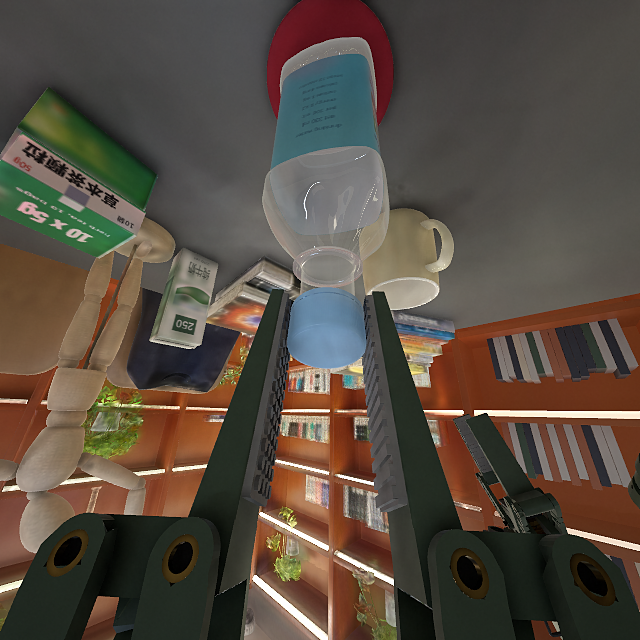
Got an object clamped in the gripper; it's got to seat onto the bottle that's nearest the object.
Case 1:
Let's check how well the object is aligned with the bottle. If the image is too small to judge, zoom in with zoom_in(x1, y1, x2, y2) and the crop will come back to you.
zoom_in(200, 190, 380, 370)
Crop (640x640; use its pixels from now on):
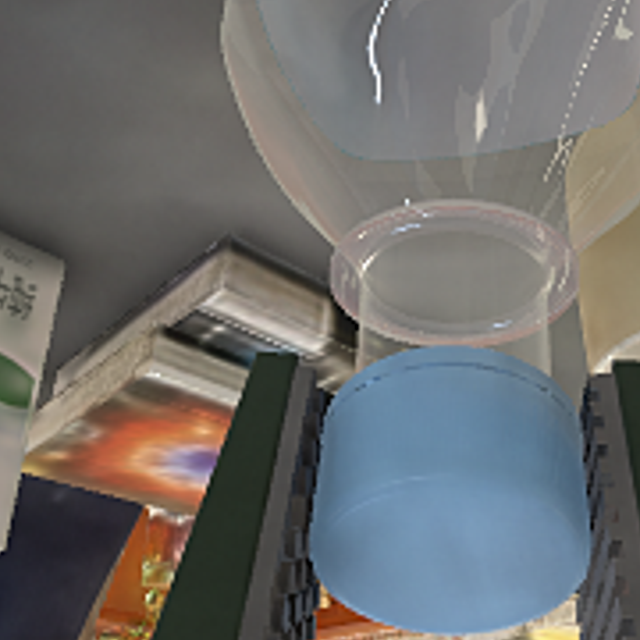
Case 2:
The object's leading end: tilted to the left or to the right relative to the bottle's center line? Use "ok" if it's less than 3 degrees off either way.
ok
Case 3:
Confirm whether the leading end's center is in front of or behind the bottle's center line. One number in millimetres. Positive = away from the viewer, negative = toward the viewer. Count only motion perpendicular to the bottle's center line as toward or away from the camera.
-2.1
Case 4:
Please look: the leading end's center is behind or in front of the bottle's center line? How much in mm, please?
In front, 2.1 mm
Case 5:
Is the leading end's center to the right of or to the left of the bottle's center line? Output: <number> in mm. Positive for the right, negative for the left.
0.0
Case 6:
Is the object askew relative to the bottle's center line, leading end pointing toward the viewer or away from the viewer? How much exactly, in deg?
Away, 19.2 degrees
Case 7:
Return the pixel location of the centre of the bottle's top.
(454, 288)
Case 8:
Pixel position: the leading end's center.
(451, 440)
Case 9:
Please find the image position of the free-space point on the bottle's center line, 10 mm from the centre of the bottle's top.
(453, 354)
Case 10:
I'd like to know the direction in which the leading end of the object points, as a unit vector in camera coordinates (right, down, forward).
[0.03, -0.76, 0.65]
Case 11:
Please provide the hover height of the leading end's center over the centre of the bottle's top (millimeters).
23.2 mm
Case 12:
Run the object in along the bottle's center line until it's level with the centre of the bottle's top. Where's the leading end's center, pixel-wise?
(453, 279)
